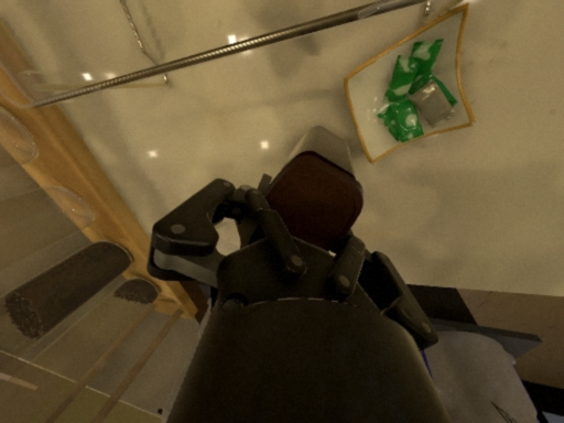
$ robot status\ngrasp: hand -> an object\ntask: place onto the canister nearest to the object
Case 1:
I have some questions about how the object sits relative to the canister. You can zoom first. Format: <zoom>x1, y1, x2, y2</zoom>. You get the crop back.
<zoom>230, 100, 410, 280</zoom>
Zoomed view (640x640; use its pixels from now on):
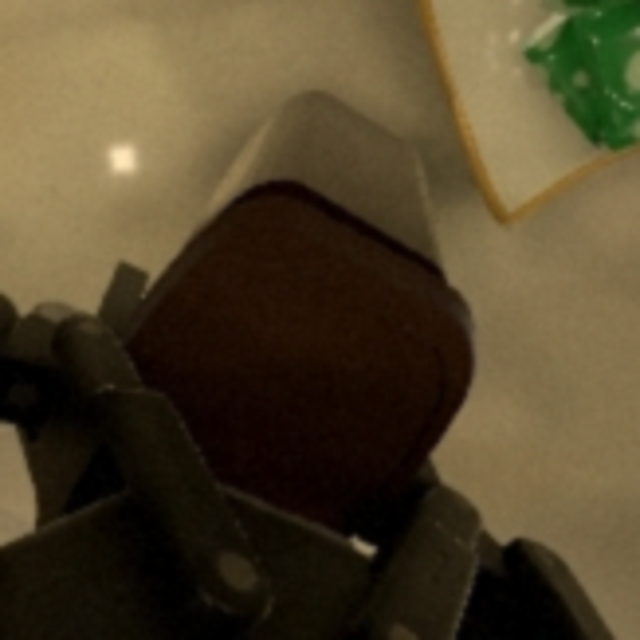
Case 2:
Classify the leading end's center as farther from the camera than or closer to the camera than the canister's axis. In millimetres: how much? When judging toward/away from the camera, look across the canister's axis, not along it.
Farther, 0.5 mm
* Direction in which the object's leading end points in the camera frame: [0.12, -0.59, 0.80]
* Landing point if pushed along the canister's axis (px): [259, 376]
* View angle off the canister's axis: 34°
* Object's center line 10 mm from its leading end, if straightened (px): [241, 446]
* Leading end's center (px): [248, 419]
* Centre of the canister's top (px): [258, 374]
